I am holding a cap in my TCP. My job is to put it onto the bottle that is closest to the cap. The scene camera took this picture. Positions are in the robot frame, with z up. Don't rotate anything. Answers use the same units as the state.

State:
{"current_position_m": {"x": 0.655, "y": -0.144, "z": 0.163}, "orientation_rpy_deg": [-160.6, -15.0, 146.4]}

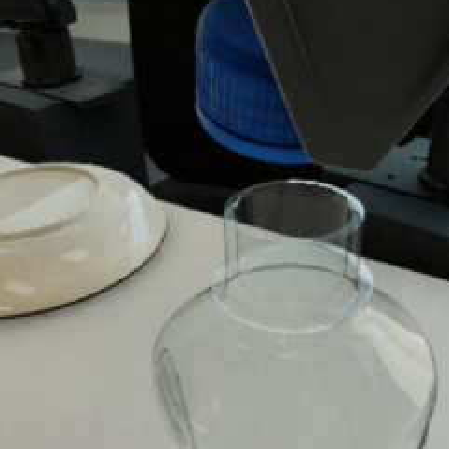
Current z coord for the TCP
0.163

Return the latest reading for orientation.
[-160.6, -15.0, 146.4]

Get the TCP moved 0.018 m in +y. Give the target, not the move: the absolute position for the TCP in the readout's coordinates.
{"x": 0.655, "y": -0.126, "z": 0.163}
